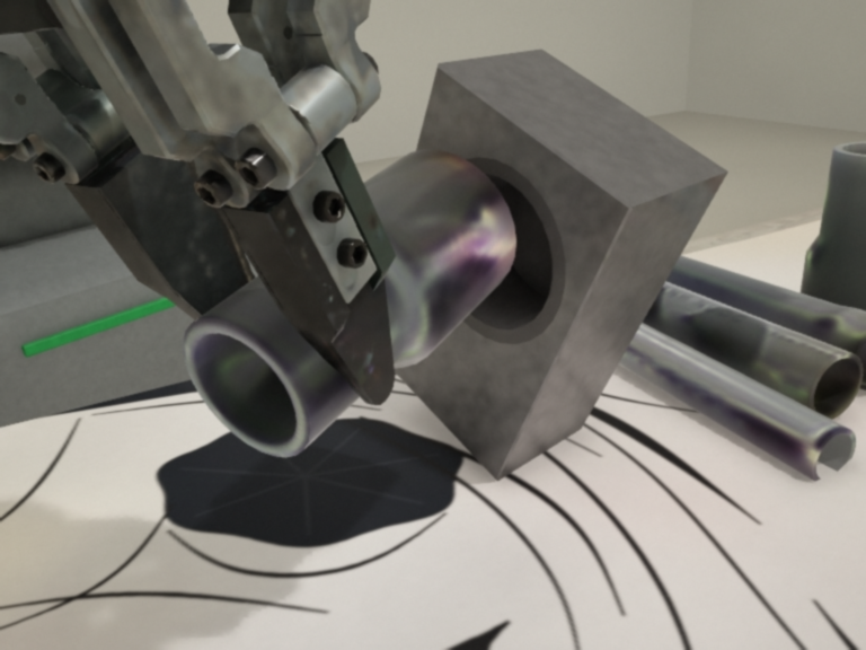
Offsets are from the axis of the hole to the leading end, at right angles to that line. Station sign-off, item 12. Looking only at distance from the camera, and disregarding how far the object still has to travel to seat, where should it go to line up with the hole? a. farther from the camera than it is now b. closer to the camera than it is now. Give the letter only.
a
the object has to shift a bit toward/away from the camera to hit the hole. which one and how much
away, 5.0 mm
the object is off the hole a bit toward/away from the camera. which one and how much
toward, 5.0 mm
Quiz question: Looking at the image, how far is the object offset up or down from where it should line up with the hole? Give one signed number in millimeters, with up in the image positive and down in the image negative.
+11.5 mm
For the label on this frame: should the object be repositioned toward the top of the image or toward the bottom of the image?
Bottom
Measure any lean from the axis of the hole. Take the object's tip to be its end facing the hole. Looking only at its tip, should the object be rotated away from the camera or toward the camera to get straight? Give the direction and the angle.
Toward the camera, 8.8°
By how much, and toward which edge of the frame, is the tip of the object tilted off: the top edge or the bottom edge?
14.6° toward the top edge
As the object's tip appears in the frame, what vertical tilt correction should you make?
Tip tilted down
